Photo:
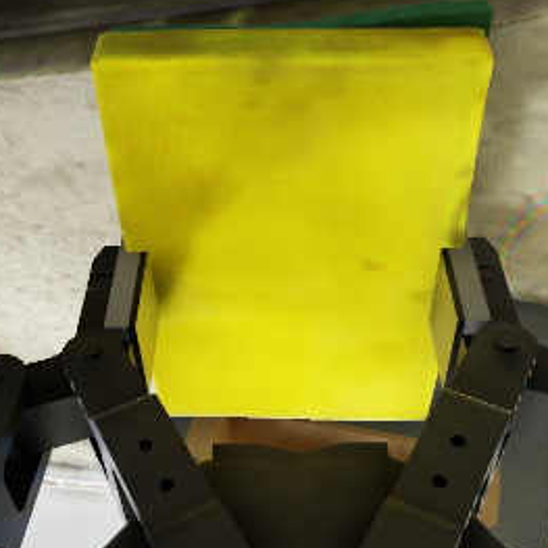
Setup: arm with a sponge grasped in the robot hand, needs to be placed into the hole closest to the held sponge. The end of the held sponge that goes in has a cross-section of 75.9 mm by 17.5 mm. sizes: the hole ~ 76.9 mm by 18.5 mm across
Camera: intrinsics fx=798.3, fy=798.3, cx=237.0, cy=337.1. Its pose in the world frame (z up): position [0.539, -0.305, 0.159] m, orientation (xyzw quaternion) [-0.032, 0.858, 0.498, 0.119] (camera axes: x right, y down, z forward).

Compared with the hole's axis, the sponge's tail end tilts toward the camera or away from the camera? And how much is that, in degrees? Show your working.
If it were straight, the sponge would be seen about 26° from end-on
It's seen about 39° from end-on
Its tail end leans 39 - 26 = 13° away from the camera, so its leading end points toward the camera
So: 13° away
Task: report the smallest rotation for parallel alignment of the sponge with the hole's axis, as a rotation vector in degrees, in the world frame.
[-13, 0, -2]
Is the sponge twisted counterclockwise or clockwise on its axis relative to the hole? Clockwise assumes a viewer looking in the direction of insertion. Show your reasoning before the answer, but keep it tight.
Across its leading end, its midline runs from (162, 398) to (423, 400)
Matched to the hole, that would run from (169, 376) to (423, 425)
So it's rolled about 13° counterclockwise
So: counterclockwise
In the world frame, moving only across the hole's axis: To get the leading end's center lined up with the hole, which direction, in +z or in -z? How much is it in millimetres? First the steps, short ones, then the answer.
Move right ≈ 14.7 mm, along [-0.99, 0.00, -0.14]
Move away from the camera ≈ -10.1 mm, along [0.14, 0.00, -0.99]
z: 14.7 × -0.14 + -10.1 × -0.99 = 7.9 mm
So: 7.9 mm +z
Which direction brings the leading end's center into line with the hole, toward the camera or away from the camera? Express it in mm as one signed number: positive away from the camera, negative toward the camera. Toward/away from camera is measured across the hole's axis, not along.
-10.1
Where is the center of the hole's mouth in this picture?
(339, 457)
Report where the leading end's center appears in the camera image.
(291, 399)
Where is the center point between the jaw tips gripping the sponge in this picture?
(290, 250)
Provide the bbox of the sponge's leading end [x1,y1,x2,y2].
[161, 378, 426, 422]
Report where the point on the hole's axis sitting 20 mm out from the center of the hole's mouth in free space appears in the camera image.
(342, 430)
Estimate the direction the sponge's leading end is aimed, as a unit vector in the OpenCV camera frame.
[0.05, 0.68, 0.73]
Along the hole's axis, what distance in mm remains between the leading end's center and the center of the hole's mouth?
16.7 mm
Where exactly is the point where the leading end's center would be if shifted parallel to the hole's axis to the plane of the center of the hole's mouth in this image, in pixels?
(291, 423)
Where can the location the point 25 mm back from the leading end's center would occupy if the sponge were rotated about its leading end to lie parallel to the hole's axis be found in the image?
(291, 357)
